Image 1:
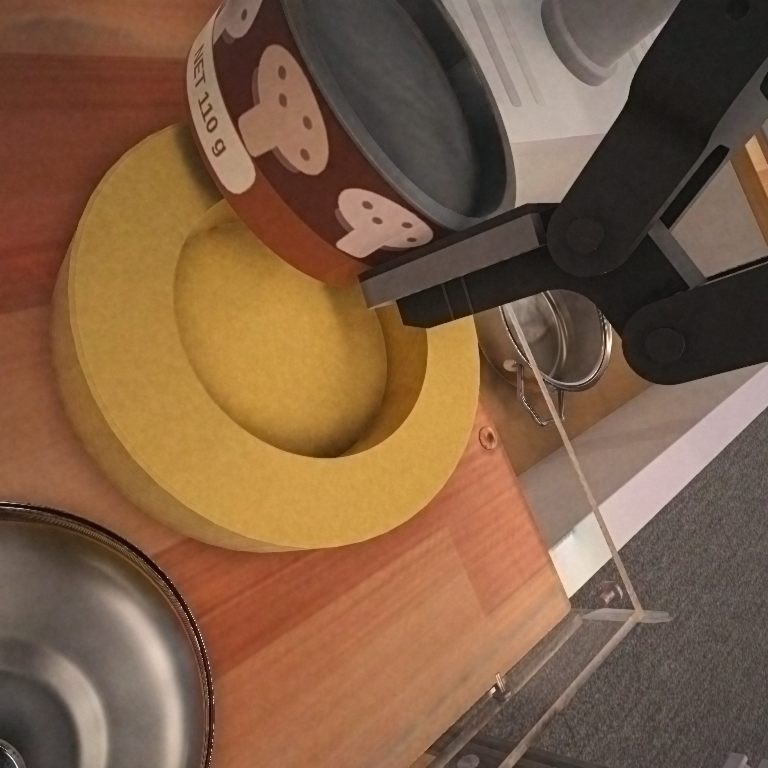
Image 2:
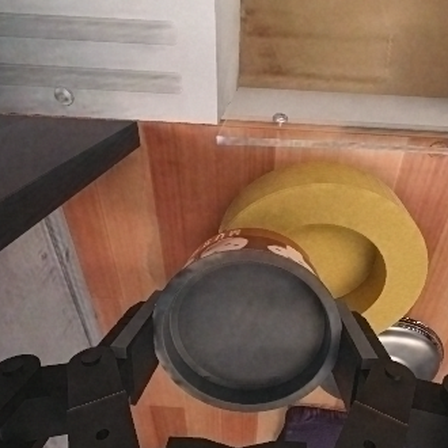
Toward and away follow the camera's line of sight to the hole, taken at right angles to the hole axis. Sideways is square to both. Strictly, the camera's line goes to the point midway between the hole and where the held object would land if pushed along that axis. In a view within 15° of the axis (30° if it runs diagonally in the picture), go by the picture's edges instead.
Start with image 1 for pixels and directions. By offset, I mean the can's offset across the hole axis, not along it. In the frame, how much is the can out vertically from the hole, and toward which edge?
26.7 mm, toward the top edge

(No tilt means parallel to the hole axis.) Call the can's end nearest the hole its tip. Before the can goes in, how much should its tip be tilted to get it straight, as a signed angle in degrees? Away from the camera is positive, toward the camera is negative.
+12°

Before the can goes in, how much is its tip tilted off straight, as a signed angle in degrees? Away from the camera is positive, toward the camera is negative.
-12°
